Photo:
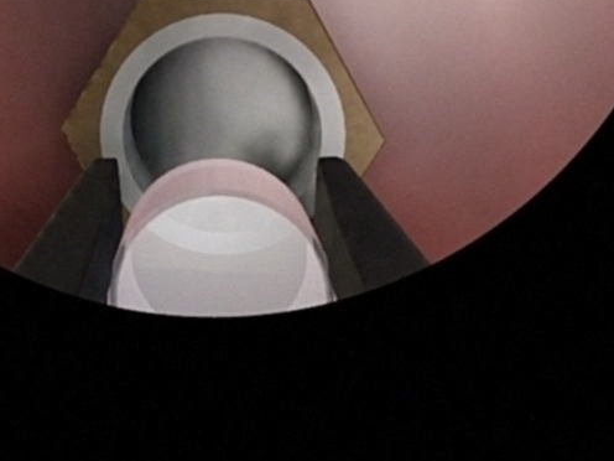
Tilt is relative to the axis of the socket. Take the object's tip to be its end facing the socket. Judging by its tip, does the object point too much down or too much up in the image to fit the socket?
down
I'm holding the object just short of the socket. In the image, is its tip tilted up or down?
Down
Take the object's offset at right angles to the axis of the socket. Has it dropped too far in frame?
Yes
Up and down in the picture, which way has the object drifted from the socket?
Down
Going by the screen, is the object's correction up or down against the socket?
The correction is up on the screen.
